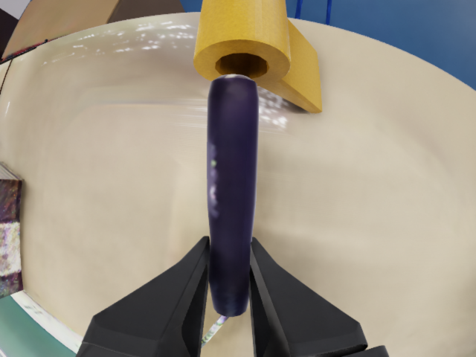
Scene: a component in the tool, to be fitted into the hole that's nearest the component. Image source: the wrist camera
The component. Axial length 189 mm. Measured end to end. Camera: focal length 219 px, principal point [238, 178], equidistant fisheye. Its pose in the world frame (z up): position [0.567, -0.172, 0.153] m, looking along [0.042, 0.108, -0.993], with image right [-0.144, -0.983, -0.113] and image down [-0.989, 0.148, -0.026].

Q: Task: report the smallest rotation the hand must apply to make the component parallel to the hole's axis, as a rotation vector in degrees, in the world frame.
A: [2, 13, 1]

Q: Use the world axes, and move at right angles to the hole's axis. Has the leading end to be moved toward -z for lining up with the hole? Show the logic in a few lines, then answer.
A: Move to the right ≈ 3.3 mm, along [-0.18, -0.98, -0.13]
Move further from the camera ≈ 1.9 mm, along [0.02, 0.13, -0.99]
z: 3.3 × -0.13 + 1.9 × -0.99 = -2.3 mm
=> Yes

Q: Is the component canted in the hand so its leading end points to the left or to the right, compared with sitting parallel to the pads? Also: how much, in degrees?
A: 0°

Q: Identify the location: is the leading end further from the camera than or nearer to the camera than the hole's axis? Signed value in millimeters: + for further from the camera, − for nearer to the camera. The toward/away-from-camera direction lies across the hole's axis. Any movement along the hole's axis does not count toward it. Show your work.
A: Leading end at [234, 77], hole at [241, 67]
Gap along the axis ≈ 6.6 mm
Pushed straight in, it lands at [234, 65]
Its miss has a component of 2.0 px nearer to the camera
Scale that way ≈ 1.09 px/mm
Offset = 2.0 / 1.09 = 1.8 mm
=> -1.8

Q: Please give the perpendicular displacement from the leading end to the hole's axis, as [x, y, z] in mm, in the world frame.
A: [-0.5, -3.0, -2.3]

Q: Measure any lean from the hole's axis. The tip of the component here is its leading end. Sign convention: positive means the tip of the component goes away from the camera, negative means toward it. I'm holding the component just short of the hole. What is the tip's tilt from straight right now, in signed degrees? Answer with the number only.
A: -13
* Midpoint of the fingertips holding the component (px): [229, 245]
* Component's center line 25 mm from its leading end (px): [232, 134]
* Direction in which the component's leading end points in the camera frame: [0.03, -0.98, -0.21]
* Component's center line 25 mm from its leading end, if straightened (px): [231, 132]
